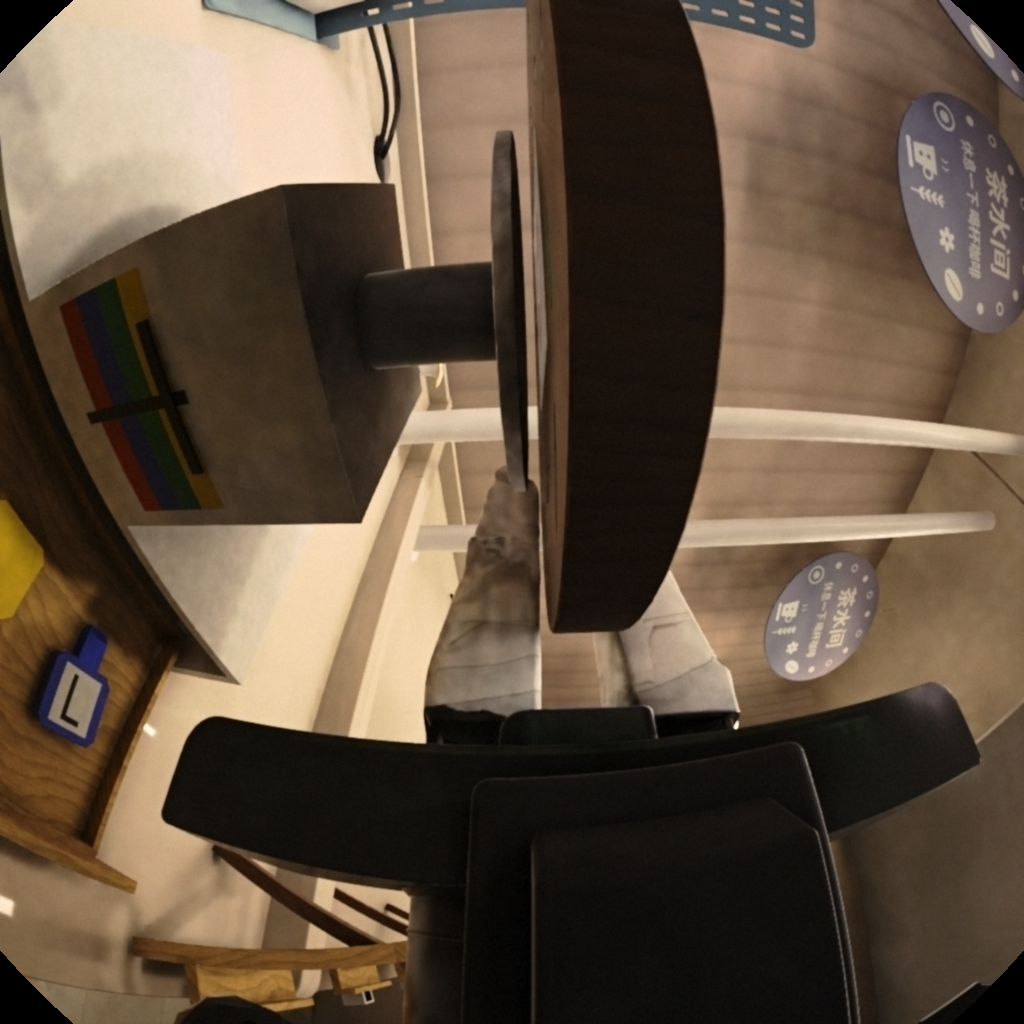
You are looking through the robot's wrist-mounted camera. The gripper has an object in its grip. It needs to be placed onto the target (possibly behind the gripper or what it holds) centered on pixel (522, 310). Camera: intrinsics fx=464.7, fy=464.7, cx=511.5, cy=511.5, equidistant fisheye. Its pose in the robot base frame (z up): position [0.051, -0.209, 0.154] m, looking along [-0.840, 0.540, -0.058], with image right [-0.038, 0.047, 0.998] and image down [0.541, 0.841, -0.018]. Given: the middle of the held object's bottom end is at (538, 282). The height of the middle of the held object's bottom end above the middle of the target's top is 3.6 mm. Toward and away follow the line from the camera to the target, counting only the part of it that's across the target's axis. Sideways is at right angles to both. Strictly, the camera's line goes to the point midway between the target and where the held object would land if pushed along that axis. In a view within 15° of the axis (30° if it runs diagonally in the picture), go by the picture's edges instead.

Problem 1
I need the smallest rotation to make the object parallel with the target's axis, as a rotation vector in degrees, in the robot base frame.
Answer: [0, 1, 0]

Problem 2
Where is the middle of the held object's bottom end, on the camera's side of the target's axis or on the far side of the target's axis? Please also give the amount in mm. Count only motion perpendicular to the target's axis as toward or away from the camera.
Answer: Can't tell exactly from this view: somewhere between 15 mm to the camera's side and 9 mm to the far side. A closer look or another angle would help.

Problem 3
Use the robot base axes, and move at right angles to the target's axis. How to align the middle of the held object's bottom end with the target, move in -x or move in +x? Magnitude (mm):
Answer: 2 mm -x

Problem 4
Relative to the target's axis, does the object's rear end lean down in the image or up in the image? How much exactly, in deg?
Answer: 0°

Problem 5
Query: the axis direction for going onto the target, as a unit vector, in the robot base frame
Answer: [0.00, 0.00, -1.00]

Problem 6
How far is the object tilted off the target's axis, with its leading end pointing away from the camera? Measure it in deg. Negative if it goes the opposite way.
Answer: -1
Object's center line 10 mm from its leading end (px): (587, 282)
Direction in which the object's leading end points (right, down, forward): [-1.00, 0.02, 0.04]
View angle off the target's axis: 89°
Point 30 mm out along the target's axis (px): (660, 311)
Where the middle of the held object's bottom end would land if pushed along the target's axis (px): (521, 282)
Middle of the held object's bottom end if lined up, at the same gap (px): (539, 310)
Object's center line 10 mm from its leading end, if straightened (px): (587, 281)
